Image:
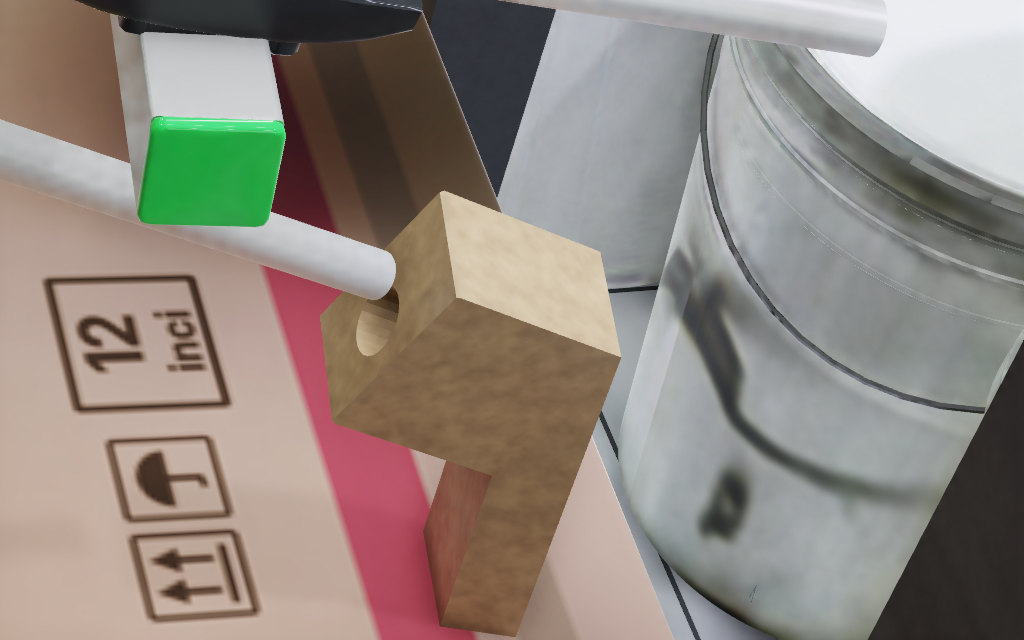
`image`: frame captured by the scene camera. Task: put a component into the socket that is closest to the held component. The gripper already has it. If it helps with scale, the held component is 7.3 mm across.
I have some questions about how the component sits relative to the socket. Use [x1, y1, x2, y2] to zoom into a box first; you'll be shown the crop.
[160, 140, 520, 500]
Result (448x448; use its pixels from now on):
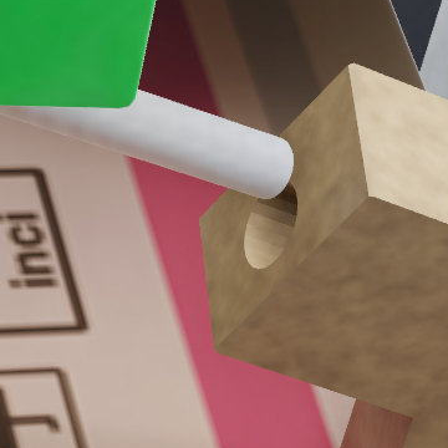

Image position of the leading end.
(270, 168)

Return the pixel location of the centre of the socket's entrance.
(270, 224)

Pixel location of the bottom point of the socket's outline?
(254, 268)

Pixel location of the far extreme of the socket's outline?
(249, 216)

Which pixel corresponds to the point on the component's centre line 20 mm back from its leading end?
(142, 125)

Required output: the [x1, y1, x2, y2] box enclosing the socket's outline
[244, 179, 297, 269]

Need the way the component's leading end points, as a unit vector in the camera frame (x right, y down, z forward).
[0.67, 0.22, 0.70]

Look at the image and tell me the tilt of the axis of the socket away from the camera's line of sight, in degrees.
61°

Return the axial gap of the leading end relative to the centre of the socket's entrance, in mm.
5.9 mm

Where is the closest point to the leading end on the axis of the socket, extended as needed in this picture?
(229, 209)

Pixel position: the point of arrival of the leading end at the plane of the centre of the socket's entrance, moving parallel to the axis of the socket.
(312, 183)

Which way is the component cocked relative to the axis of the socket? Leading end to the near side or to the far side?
Far side

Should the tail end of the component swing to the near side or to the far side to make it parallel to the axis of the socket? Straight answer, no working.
Far side

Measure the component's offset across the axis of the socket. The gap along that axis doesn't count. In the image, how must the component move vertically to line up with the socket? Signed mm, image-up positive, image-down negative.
-6.1 mm

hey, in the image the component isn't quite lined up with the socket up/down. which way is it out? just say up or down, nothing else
up

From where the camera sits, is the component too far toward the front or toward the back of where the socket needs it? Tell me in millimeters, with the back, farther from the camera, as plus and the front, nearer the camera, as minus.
-6.0 mm

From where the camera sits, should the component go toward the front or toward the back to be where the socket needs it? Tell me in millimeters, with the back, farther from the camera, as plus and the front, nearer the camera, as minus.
+6.0 mm

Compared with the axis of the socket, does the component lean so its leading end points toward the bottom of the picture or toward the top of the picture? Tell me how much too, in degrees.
Up, 1°

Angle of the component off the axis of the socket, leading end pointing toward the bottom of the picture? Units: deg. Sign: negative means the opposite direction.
-1
